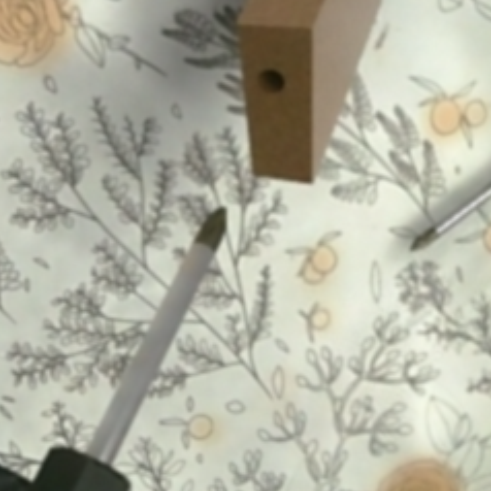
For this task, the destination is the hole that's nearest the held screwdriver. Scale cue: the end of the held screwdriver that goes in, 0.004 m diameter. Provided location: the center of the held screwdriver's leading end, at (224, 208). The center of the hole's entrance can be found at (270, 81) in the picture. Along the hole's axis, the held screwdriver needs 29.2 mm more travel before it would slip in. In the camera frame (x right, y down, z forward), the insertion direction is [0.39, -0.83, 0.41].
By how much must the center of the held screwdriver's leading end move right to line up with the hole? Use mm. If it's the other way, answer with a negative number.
-1.5
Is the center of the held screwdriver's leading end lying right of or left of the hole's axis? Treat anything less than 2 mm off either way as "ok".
ok
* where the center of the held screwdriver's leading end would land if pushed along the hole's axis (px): (278, 85)
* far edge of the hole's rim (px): (266, 91)
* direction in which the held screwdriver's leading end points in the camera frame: [0.43, -0.83, 0.37]
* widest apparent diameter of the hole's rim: 28 px
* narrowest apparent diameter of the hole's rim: 23 px
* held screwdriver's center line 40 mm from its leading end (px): (113, 429)
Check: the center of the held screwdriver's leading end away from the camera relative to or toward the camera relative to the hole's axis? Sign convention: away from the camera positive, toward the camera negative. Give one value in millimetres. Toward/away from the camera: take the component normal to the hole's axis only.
0.1
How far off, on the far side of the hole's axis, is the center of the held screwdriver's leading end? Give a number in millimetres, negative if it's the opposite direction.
0.1
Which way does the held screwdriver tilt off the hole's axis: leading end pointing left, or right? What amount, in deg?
right, 2 degrees
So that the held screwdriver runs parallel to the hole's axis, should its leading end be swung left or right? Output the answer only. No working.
left
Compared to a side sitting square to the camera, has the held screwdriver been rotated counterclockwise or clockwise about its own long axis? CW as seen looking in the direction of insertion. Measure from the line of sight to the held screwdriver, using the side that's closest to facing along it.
counterclockwise
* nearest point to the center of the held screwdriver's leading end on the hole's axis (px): (215, 203)
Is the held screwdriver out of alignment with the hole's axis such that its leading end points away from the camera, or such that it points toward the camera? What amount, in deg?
toward, 3 degrees
